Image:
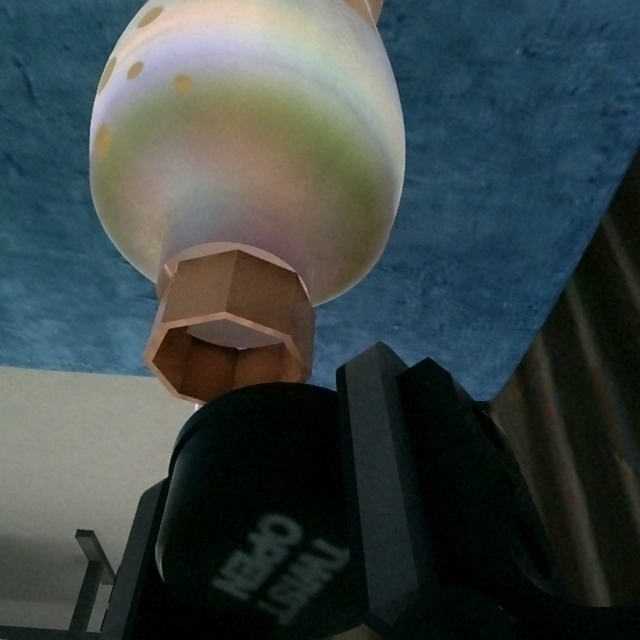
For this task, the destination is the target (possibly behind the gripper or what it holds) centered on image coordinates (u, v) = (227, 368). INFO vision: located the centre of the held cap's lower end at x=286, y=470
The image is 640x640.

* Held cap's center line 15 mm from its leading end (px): x=280, y=561
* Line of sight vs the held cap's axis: 47°
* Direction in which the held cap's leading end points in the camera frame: [0.00, -0.54, 0.84]
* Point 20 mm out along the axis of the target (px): x=205, y=483
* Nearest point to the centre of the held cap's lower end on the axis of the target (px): x=209, y=463
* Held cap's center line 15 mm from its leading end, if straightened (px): x=276, y=577
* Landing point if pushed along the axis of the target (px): x=294, y=375
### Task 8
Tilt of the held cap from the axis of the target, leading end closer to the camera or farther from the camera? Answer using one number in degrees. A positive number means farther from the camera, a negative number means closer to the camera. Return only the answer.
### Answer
16
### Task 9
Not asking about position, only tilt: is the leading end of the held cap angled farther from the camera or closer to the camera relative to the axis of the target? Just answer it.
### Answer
Farther
